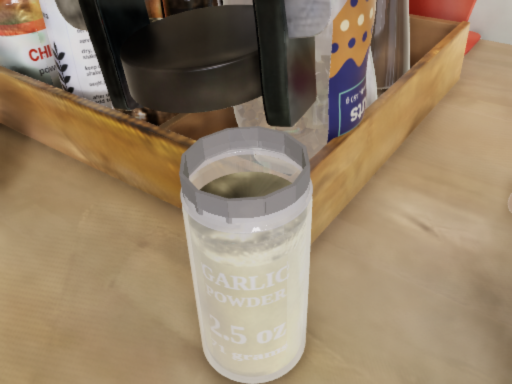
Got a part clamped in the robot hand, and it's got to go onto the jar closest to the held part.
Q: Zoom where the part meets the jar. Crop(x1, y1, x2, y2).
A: crop(50, 0, 340, 290)
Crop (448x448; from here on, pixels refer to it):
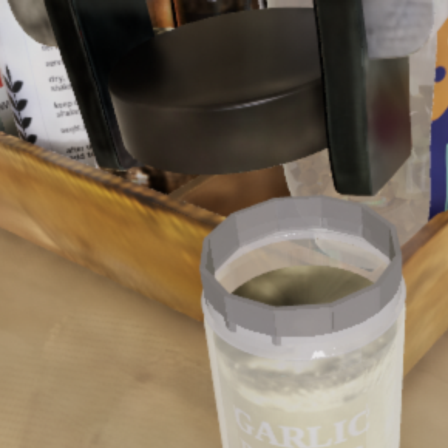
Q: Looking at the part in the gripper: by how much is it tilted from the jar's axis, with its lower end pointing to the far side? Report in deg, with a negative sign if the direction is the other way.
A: -1
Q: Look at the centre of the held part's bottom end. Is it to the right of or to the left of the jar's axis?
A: Left
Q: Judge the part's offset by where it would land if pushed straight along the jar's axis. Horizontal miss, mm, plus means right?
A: -8 mm
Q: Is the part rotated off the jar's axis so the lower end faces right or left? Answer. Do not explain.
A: Right
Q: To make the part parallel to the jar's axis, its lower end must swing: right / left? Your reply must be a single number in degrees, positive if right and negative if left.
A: -4
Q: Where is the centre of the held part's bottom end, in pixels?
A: x=249, y=114
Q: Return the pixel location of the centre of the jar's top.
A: x=299, y=246
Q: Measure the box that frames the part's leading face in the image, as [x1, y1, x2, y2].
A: [123, 65, 376, 176]
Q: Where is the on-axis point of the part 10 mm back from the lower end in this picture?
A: x=239, y=66
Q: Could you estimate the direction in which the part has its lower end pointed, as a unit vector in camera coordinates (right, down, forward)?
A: [0.13, 0.79, 0.60]
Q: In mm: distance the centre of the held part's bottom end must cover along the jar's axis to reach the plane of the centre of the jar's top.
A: 32 mm
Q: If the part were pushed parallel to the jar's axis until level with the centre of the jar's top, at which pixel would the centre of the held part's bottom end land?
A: x=264, y=245
